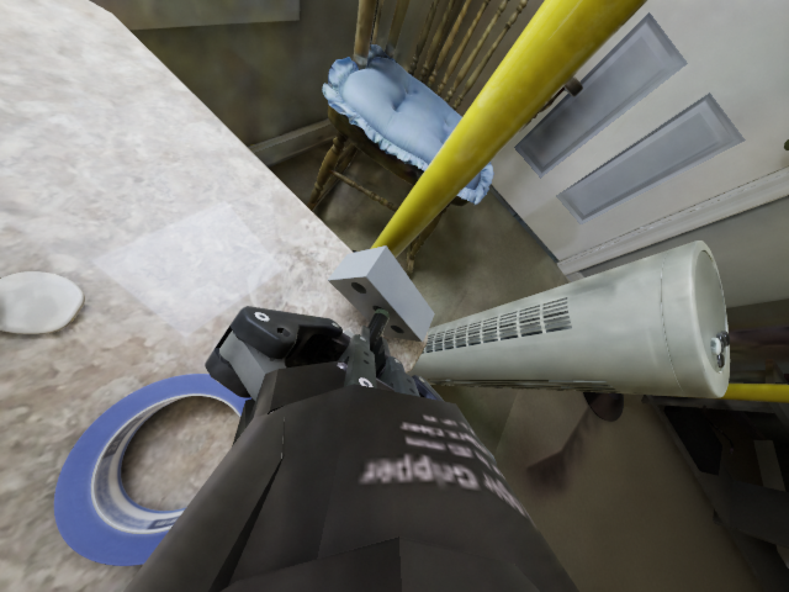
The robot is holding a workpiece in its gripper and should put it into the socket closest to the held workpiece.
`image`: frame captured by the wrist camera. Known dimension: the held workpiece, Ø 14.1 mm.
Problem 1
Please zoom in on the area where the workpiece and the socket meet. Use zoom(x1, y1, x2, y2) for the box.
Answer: zoom(320, 270, 450, 400)
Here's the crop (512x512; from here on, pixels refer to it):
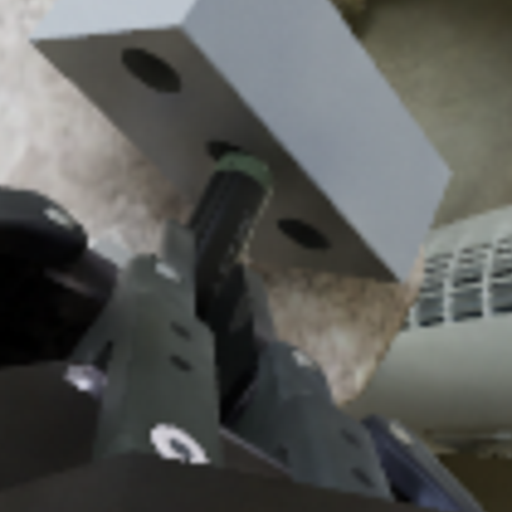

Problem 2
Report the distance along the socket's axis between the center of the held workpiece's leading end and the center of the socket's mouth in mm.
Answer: 4 mm

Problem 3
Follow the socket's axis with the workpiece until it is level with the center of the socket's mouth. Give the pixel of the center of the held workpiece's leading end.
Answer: (254, 157)

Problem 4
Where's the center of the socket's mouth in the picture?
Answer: (234, 159)

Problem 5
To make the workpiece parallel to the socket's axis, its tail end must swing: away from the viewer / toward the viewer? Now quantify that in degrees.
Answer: 15° away

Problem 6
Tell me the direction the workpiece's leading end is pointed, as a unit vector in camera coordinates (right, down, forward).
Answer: [0.32, -0.65, 0.69]

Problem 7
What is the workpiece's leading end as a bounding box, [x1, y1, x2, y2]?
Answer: [220, 148, 276, 191]

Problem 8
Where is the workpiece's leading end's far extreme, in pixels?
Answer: (239, 186)

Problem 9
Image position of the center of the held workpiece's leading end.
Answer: (248, 170)

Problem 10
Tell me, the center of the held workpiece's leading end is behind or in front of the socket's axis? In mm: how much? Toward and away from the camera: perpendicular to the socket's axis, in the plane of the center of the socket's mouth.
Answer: Unclear from this view: probably between 11 mm in front and 1 mm behind. I'd look again from closer, or from another side.

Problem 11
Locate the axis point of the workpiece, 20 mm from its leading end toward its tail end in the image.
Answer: (215, 235)

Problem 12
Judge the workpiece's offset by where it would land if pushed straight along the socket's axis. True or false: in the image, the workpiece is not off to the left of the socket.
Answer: True

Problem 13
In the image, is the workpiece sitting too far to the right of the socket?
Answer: Yes

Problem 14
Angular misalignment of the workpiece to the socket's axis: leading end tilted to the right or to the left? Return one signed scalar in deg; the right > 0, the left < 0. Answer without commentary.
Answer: -2
